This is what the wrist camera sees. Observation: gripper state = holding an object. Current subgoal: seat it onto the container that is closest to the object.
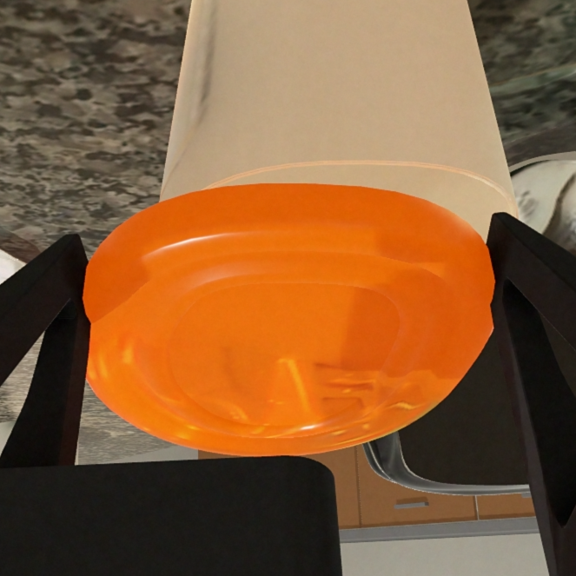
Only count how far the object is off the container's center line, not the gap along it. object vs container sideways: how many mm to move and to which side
12.8 mm, right
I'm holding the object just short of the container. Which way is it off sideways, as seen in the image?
Left.
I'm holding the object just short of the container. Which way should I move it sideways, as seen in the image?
Right.
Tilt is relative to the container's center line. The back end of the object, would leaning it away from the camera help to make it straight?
Yes
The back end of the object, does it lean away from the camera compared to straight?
No
